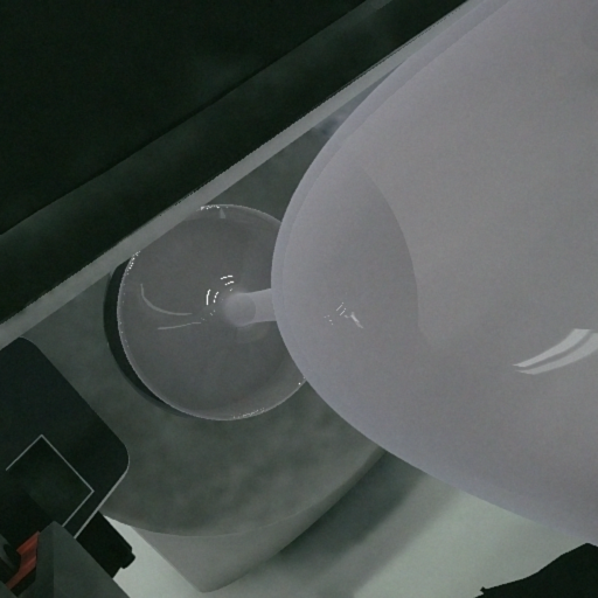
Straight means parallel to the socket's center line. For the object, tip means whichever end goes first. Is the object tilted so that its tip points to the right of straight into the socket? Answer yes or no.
no
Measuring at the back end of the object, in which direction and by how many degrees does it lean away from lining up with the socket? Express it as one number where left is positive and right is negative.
-4°
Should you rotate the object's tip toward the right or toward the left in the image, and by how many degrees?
Toward the right, 4°
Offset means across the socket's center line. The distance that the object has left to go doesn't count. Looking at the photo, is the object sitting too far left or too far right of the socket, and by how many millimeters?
Too far right, 3.5 mm
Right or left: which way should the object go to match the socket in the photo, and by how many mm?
Left, 3.5 mm
